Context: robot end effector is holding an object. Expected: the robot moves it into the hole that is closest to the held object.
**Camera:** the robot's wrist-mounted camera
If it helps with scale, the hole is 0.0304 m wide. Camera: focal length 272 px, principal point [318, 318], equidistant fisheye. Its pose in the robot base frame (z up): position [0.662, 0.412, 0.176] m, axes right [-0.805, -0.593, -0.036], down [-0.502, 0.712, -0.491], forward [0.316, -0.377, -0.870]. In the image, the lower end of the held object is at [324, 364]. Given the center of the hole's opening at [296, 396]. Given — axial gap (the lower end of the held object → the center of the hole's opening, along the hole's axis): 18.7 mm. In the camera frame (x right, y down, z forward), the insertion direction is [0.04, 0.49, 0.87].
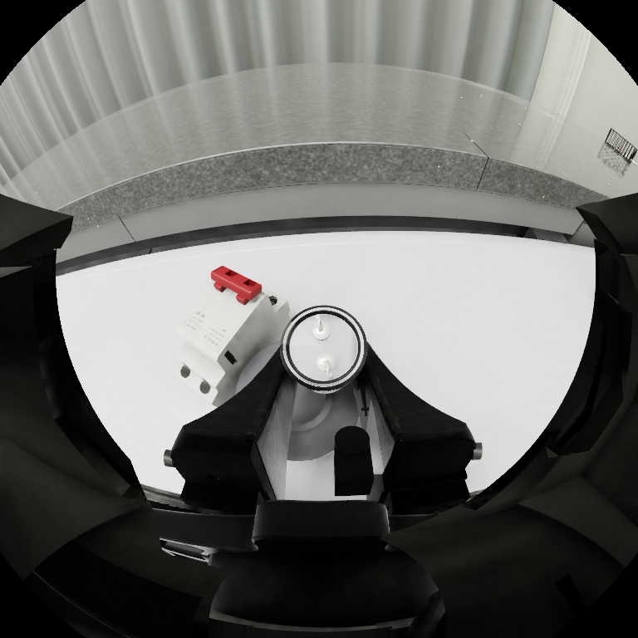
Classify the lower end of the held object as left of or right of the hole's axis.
right
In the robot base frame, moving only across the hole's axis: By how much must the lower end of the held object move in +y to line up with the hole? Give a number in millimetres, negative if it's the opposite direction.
+17.9
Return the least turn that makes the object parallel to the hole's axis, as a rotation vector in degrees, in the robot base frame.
[10, 8, 0]
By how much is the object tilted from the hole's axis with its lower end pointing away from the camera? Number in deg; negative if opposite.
+12
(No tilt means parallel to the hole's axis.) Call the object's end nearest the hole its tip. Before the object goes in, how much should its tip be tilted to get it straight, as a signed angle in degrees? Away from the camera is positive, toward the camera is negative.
-12°
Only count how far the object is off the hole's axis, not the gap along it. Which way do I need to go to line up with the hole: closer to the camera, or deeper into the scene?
Closer to the camera.
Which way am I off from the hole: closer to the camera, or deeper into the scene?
Deeper into the scene.
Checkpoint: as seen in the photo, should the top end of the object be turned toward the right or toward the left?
right
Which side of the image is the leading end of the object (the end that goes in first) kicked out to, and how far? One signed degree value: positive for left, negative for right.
-3°
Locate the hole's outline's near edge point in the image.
[302, 423]
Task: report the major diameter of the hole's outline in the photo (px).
58 px
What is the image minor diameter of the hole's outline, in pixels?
55 px
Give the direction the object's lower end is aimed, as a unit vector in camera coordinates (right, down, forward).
[0.03, 0.29, 0.96]
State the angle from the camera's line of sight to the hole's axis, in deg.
15°
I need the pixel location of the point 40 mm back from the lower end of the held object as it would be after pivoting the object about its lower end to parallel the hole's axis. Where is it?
[322, 323]
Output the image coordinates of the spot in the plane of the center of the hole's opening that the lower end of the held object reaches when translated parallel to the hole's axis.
[325, 376]
